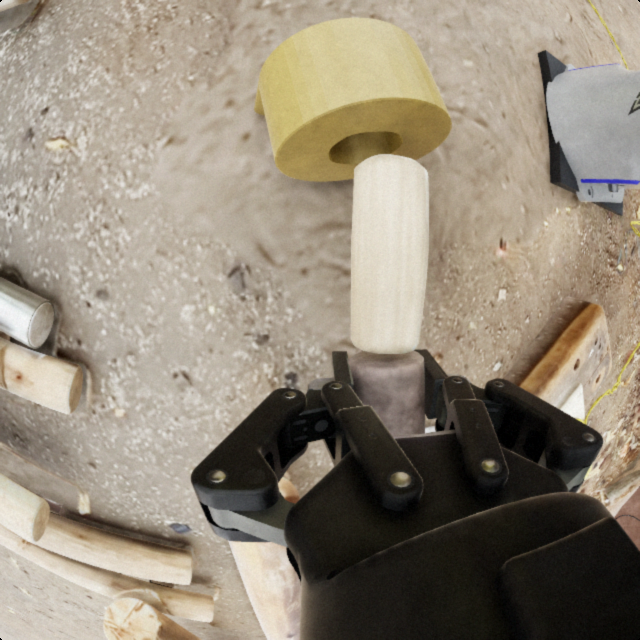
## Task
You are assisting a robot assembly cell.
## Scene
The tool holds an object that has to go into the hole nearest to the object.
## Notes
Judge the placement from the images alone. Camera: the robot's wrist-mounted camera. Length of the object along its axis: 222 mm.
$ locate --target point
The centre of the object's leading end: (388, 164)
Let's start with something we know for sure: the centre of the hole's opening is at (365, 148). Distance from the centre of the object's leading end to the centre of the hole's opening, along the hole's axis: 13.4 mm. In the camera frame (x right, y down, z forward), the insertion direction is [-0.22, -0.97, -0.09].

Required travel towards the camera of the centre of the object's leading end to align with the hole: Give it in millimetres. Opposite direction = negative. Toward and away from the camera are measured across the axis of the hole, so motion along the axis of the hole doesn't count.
-3
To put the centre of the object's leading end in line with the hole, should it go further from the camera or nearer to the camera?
further
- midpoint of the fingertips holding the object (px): (379, 365)
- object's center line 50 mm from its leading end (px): (391, 261)
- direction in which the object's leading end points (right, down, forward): [0.00, -0.99, -0.11]
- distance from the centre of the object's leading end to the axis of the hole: 10 mm
